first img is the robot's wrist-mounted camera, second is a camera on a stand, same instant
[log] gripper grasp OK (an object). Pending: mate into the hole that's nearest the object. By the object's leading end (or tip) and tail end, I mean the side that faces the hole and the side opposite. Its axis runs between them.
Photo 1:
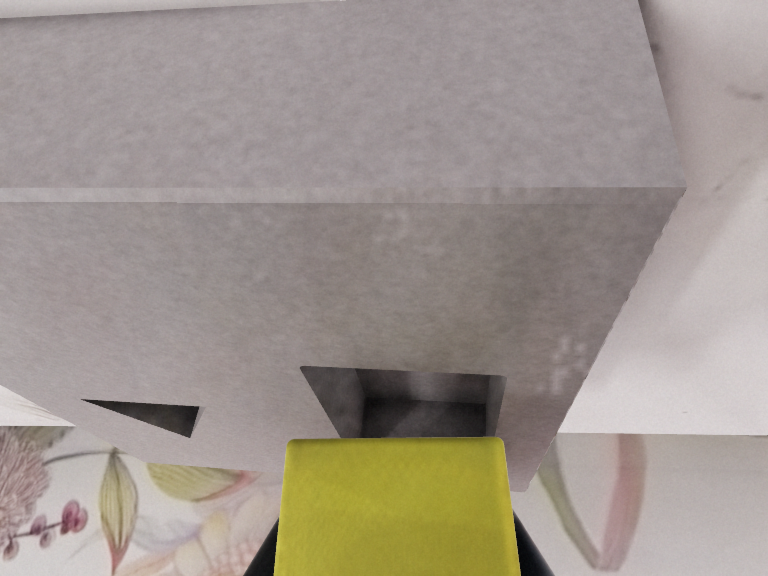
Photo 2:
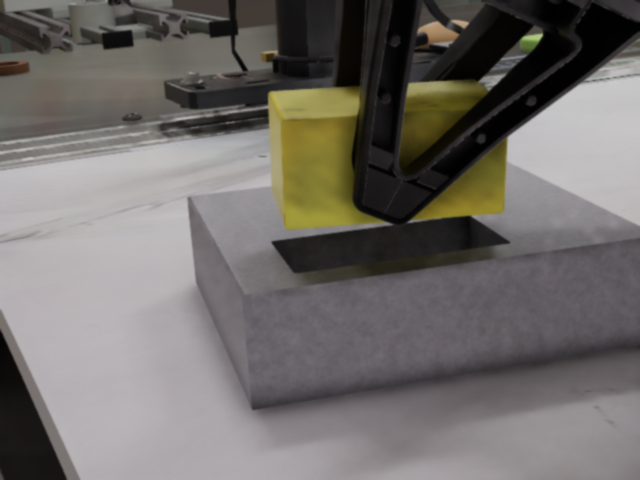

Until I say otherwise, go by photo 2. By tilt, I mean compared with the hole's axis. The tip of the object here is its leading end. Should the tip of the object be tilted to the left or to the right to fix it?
The tip should be tilted to the right.

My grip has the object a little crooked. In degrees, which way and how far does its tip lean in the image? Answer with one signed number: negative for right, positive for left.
3°

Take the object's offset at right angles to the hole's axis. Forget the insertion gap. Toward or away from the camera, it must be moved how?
Toward the camera

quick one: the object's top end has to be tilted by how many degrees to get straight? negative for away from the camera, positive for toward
-5°

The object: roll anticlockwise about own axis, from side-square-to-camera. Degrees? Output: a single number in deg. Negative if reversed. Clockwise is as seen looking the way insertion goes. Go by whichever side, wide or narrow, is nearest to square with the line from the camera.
12

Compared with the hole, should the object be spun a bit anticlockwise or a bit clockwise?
anticlockwise

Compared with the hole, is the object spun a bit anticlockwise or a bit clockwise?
clockwise

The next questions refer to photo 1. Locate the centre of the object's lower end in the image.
x=395, y=487

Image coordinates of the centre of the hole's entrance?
x=412, y=432

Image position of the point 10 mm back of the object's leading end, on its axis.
x=396, y=548

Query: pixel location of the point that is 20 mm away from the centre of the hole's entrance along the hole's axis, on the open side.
x=404, y=548

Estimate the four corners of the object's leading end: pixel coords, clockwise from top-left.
x=285, y=436, x=504, y=434, x=461, y=518, x=329, y=519

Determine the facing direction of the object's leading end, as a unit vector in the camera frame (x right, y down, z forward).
[0.00, -0.83, 0.55]

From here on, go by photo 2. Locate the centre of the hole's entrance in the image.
x=387, y=242

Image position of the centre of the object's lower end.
x=384, y=203

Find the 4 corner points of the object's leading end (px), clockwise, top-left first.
x=271, y=192, x=472, y=177, x=505, y=214, x=285, y=231

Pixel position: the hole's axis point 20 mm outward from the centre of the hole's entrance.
x=384, y=169

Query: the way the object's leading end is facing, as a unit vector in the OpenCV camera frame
[0.02, 0.92, 0.38]

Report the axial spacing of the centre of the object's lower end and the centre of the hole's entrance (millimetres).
10.3 mm

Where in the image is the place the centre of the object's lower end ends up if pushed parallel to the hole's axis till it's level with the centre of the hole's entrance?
x=386, y=239

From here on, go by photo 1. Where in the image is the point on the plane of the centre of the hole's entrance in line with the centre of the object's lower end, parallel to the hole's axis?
x=399, y=431
